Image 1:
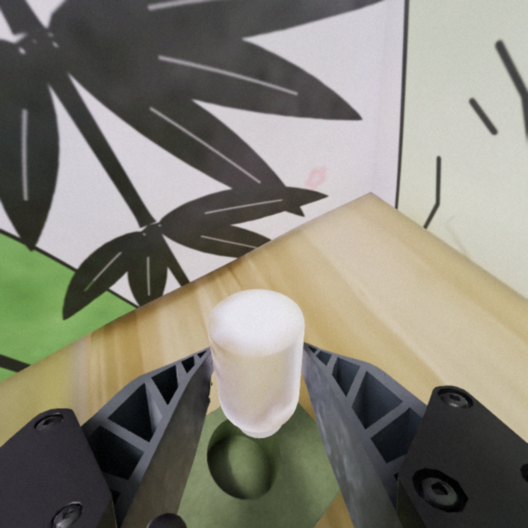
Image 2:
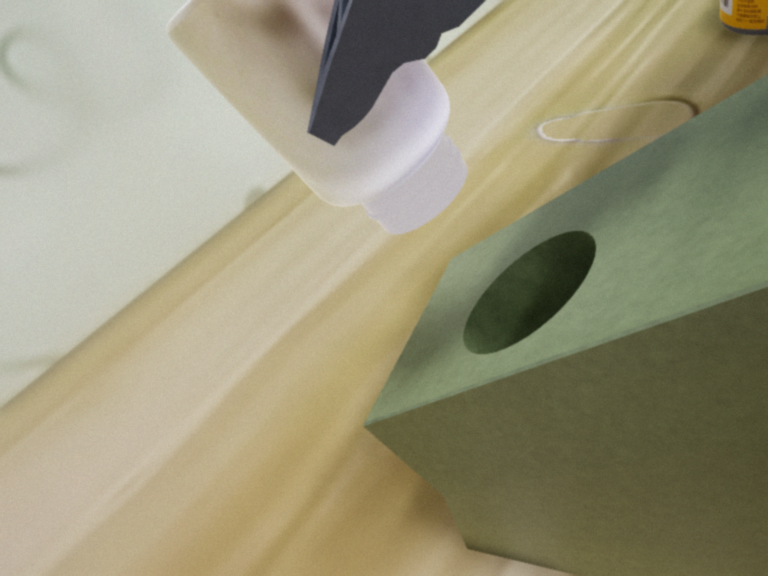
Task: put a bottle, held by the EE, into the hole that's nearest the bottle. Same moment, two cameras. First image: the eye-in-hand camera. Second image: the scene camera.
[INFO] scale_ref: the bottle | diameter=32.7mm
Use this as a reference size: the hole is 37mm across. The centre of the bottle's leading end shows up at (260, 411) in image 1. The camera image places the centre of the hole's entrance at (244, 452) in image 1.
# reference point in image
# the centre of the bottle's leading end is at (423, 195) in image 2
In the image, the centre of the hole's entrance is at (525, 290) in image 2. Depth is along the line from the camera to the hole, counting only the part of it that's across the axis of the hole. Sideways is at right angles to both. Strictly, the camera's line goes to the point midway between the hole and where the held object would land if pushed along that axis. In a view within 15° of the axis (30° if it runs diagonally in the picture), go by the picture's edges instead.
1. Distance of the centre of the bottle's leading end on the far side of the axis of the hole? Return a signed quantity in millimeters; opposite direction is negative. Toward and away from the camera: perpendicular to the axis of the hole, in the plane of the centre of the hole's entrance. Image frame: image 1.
1
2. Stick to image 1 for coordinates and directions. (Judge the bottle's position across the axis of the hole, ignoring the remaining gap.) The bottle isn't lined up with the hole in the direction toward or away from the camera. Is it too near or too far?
Too far
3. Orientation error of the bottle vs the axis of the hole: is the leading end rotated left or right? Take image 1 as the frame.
Right
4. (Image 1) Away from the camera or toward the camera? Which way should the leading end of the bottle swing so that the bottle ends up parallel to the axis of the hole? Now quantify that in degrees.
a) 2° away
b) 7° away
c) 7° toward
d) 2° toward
c
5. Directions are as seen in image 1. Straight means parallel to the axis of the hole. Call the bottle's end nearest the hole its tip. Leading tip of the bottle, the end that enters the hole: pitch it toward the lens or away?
Toward the lens
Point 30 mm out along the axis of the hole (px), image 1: (259, 417)
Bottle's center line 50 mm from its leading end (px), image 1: (256, 329)
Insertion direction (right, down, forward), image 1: [-0.24, 0.84, 0.48]
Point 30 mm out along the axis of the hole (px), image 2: (434, 196)
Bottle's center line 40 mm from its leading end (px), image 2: (295, 41)
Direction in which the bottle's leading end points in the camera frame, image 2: [0.61, 0.63, 0.49]
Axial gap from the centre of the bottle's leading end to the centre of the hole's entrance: 32 mm
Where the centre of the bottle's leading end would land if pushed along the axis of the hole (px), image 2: (520, 295)
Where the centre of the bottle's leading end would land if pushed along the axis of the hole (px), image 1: (244, 449)
